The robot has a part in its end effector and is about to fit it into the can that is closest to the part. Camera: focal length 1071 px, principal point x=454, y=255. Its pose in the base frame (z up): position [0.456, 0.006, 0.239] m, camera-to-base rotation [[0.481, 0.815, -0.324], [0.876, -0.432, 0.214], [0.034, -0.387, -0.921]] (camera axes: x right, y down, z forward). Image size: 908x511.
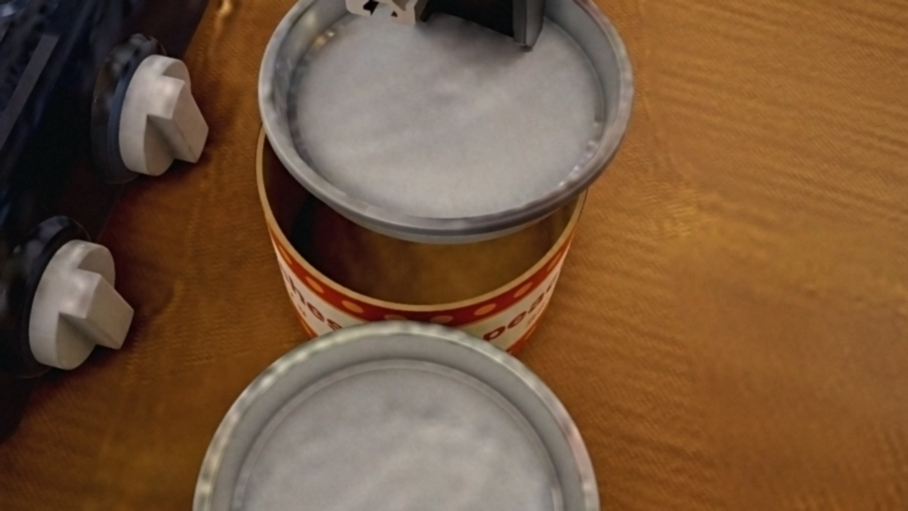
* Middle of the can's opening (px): x=423, y=155
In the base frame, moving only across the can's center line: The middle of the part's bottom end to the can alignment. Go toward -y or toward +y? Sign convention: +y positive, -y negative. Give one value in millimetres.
-5
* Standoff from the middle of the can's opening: 14 mm
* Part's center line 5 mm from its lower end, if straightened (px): x=446, y=95
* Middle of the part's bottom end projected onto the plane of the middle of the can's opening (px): x=444, y=146
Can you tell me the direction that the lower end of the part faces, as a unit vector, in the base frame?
[0.16, -0.07, -0.98]
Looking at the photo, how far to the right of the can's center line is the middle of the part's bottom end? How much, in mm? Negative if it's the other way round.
4
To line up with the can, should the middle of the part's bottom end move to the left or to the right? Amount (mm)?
4 mm left
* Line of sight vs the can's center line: 28°
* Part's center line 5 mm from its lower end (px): x=446, y=91
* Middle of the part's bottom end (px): x=446, y=109
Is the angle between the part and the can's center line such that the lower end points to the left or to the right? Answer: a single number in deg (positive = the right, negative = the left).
1
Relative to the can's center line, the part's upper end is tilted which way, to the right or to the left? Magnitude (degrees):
1° left
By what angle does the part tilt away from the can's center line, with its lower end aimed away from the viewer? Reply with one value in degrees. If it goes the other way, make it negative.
-10
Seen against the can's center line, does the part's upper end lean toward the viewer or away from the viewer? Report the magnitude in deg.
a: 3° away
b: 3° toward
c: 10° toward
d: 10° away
d
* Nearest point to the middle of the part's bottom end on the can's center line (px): x=424, y=119
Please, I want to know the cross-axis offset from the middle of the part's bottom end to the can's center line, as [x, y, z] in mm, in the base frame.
[0.0, -4.6, 0.0]
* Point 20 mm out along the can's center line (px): x=424, y=102
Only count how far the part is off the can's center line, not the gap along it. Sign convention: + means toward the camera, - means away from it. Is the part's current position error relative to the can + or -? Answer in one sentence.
The error is -.
